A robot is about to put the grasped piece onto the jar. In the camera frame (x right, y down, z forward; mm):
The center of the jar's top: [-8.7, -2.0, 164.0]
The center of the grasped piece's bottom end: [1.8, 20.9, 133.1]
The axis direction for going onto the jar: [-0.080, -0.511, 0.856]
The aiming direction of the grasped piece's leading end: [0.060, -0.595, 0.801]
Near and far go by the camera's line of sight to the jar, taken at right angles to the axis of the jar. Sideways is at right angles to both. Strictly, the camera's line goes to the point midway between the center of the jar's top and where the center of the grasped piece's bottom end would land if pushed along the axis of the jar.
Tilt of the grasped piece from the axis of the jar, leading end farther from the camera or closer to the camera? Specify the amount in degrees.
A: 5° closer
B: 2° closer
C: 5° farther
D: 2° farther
A

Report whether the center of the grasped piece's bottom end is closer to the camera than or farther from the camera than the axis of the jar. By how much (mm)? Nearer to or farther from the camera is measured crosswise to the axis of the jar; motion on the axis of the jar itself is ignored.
4 mm farther

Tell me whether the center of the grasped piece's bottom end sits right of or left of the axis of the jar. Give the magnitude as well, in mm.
7 mm right

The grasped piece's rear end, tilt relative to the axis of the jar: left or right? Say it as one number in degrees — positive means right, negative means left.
-8
